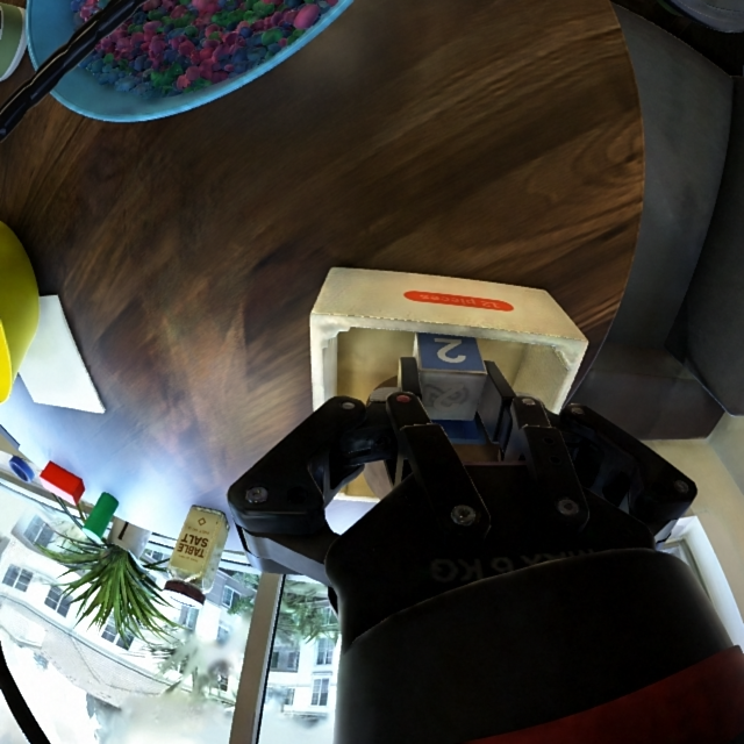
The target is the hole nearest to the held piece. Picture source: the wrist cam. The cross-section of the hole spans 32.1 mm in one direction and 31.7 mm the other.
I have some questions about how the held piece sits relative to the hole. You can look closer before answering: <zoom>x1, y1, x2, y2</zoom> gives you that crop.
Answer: <zoom>370, 310, 500, 440</zoom>
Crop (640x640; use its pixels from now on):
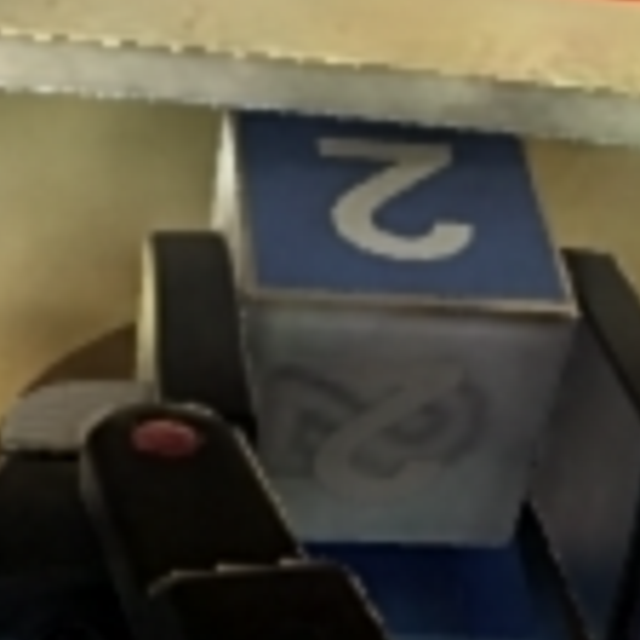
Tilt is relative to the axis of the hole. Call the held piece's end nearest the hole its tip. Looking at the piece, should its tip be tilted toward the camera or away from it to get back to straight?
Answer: toward
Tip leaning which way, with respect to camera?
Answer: Away from the camera.
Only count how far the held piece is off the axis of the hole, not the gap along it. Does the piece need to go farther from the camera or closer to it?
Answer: Closer to the camera, by 9.4 mm.
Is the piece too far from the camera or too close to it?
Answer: Too far from the camera, by 9.4 mm.
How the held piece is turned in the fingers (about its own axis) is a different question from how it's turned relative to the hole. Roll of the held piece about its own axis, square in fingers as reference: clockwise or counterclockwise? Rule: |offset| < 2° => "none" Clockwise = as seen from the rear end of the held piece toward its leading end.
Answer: none
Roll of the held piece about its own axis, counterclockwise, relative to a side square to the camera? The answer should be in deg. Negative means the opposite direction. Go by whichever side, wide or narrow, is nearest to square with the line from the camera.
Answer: +13.7
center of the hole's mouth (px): (354, 515)
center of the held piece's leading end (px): (347, 439)
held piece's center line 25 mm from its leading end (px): (387, 240)
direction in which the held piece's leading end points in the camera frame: [-0.03, 0.77, 0.64]
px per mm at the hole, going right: 10.3
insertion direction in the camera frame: [-0.06, 0.81, 0.58]
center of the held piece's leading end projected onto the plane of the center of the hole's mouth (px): (344, 450)
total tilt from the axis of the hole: 4.7°
